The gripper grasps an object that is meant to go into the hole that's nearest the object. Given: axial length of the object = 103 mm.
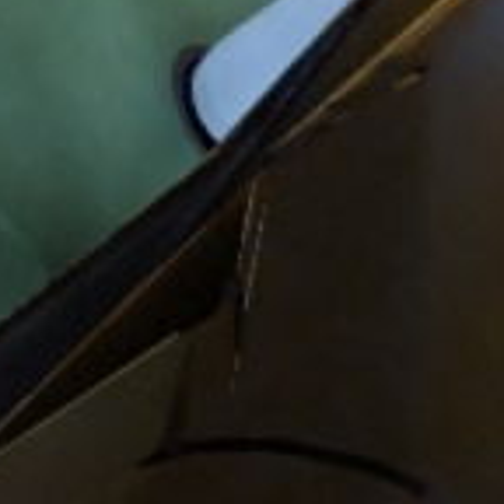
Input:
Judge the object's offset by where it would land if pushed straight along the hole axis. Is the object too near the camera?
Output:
Yes

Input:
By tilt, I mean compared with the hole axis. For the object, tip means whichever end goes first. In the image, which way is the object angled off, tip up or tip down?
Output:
Tip down

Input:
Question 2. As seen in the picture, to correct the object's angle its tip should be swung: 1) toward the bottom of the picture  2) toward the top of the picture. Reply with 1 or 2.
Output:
2

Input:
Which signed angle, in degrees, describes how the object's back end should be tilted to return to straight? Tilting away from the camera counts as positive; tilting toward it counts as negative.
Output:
+9°

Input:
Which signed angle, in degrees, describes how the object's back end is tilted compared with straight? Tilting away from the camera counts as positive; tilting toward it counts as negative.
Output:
-9°
